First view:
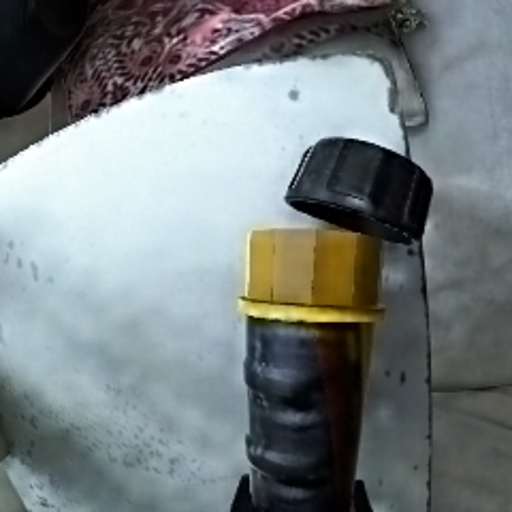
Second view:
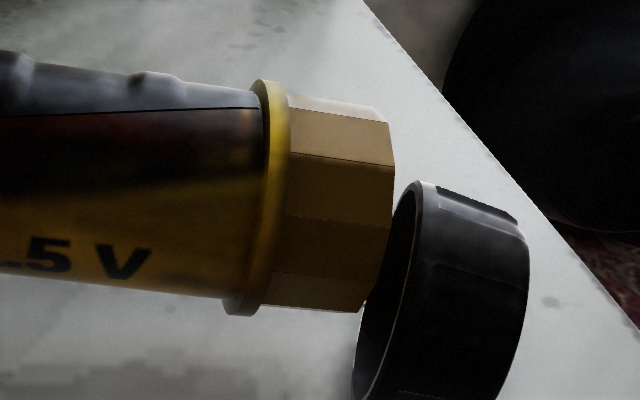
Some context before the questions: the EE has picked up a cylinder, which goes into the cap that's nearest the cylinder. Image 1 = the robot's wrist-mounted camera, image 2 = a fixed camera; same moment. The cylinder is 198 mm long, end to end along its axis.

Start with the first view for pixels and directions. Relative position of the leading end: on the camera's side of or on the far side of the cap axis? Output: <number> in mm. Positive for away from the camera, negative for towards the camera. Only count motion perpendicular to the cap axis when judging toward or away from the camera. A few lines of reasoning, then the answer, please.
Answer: The first view: leading end at (316, 236), cap at (351, 222)
The second view: leading end at (357, 211), cap at (383, 293)
Let g be the gap along the axis, d the offset away from the first view's camera, and s the offset to the right in the first view
s ≈ -10.1 mm
In the first view it looks 8.2 mm out along the axis: 0.99 g + 0.14 d = 8.2
In the second view it looks -16.1 mm across the axis (down is positive): 0.78 d + 0.62 s = -16.1
Solving: g = 10.1 mm, d = -12.6 mm
Final answer: -12.6
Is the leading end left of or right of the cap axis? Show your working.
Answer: Leading end at (316, 236), cap at (351, 222)
Gap along the axis ≈ 10.1 mm
Pushed straight in, it lands at (325, 208)
Its miss has a component of 29.0 px left
Scale that way ≈ 2.86 px/mm
Offset = 29.0 / 2.86 = 10.1 mm
Final answer: left
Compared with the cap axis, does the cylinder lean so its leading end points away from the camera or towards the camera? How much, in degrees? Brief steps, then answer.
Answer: If it were straight, the cylinder would be seen about 86° from end-on
It's seen about 85° from end-on
Its rear end leans 86 - 85 = 1° towards the camera, so its leading end points away from the camera
Final answer: away, 1°
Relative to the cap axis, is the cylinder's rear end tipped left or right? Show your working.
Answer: Leading end at (316, 236)
50 mm back along its center line: (308, 379)
If it were straight, that would be at (273, 372)
The difference has a component of 35.0 px right
At about 2.8 px/mm, that's 35.0 / 2.8 = 12.5 mm
Its rear end leans asin(12.5 / 50) = 14° that way, so its leading end points left
Final answer: right
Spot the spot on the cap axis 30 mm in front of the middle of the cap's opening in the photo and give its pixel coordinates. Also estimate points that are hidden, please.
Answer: (326, 297)
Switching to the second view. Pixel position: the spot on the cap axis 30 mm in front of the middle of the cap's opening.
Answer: (250, 258)
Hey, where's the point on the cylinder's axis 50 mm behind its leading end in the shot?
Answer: (126, 182)
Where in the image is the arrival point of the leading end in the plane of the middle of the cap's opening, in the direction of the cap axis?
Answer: (400, 223)
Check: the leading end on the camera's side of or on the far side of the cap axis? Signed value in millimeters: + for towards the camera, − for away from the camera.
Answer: -0.9
